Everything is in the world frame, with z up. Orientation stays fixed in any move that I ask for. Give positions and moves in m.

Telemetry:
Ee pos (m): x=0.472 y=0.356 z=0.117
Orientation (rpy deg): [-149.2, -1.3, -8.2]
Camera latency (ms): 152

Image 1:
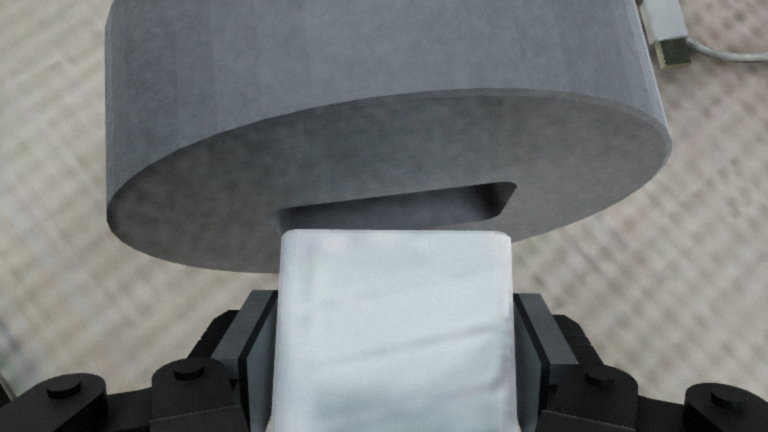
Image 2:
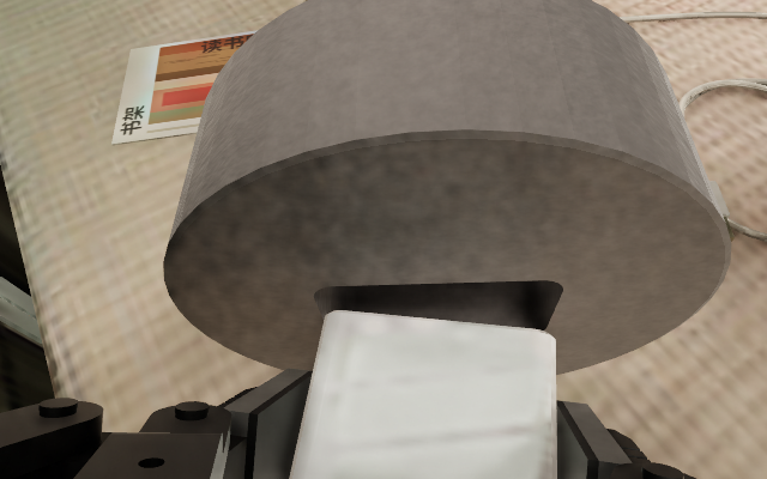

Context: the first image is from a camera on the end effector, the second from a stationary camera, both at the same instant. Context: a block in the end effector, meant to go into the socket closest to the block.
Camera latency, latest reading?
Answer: 152 ms
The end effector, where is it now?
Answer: x=0.472 y=0.356 z=0.117
